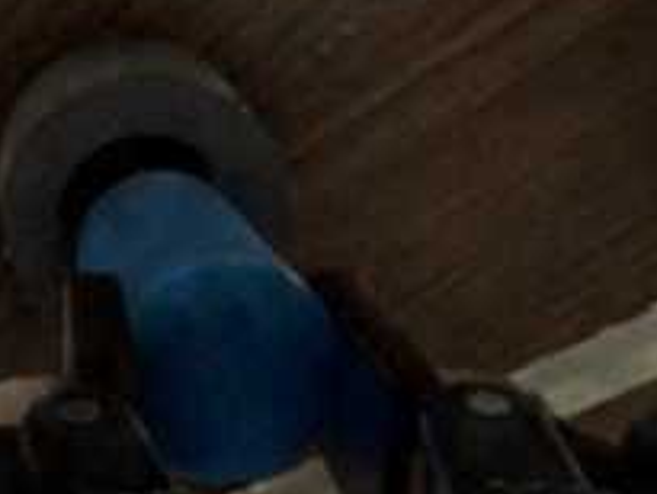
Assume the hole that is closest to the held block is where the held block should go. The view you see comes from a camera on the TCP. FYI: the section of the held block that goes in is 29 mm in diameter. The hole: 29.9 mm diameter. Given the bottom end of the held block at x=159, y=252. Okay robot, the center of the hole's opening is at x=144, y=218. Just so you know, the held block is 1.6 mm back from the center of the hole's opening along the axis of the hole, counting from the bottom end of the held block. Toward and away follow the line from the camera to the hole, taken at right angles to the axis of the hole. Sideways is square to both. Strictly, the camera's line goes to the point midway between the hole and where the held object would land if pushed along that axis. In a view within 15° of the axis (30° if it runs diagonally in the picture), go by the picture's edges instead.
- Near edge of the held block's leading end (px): x=131, y=174
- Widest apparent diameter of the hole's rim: 175 px
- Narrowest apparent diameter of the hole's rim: 164 px
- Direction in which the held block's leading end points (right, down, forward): [-0.03, -0.23, 0.97]
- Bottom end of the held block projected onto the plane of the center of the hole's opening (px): x=158, y=249
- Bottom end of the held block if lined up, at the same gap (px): x=145, y=221

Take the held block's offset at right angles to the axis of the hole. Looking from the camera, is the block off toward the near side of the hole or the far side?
Far side

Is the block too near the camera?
No

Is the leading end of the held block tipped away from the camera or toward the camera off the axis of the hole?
Away

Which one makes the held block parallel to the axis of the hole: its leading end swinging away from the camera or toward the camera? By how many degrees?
Toward, 5°
